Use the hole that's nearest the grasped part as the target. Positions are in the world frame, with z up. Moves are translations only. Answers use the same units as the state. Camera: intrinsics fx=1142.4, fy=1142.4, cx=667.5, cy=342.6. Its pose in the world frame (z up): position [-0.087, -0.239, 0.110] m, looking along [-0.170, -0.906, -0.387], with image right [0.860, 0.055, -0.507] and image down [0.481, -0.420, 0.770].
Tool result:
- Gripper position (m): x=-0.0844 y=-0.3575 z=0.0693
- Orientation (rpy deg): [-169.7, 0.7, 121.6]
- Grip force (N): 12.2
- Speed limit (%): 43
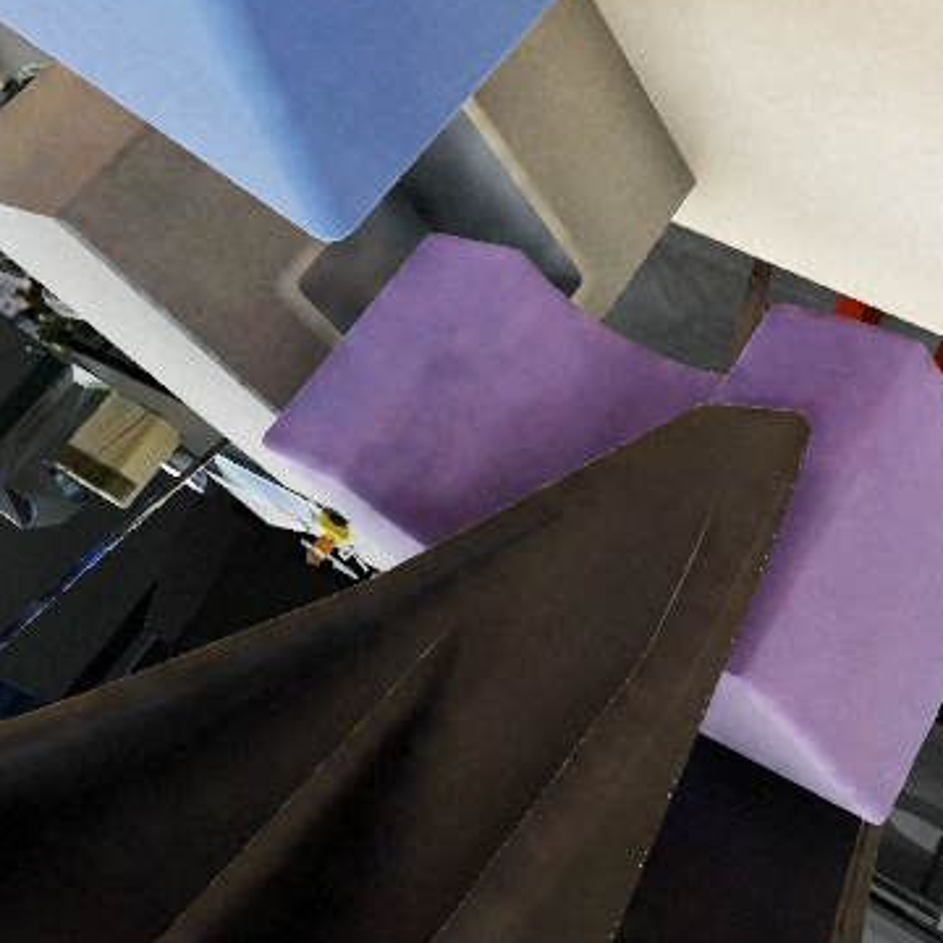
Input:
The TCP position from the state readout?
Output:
x=-0.0844 y=-0.3575 z=0.0693

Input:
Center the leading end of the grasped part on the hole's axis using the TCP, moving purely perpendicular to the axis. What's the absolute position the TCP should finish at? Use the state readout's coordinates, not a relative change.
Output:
x=-0.0850 y=-0.3566 z=0.0474
